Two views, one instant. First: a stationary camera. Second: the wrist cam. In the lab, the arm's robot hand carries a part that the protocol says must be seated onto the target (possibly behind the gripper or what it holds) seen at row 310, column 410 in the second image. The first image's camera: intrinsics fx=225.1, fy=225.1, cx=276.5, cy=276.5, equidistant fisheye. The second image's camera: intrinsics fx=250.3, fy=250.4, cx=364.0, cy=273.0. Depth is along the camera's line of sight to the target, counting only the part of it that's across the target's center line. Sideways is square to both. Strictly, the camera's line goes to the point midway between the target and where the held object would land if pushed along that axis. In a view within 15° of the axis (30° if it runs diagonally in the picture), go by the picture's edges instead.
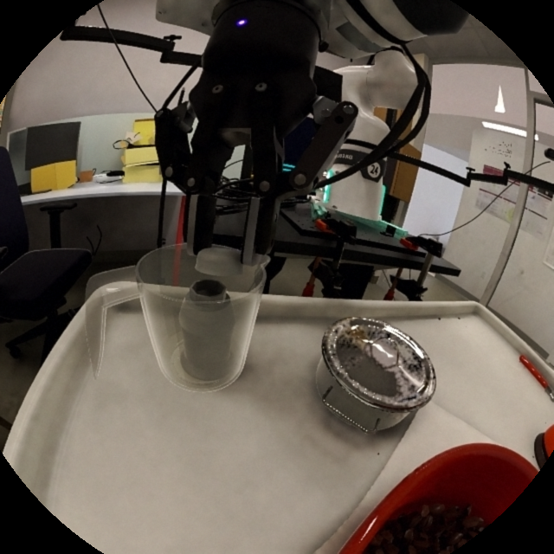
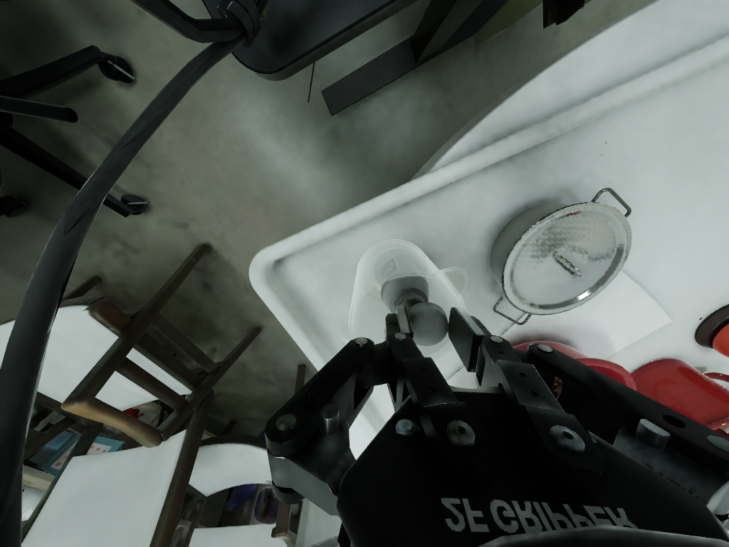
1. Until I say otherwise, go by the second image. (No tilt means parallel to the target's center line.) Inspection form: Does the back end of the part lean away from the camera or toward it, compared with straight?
The back end leans 11.0° toward the camera.
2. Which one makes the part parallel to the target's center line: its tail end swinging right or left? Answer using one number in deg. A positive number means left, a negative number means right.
-0.1
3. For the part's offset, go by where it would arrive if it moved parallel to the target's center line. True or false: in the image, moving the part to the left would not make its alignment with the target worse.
True
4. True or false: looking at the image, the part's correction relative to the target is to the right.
False
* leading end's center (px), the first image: x=219, y=268
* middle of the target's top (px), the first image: x=208, y=287
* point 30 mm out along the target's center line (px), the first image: x=211, y=242
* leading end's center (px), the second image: x=424, y=322
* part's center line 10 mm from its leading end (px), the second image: x=427, y=329
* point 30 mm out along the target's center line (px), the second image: x=420, y=339
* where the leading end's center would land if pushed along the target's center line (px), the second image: x=419, y=309
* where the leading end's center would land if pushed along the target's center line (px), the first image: x=218, y=289
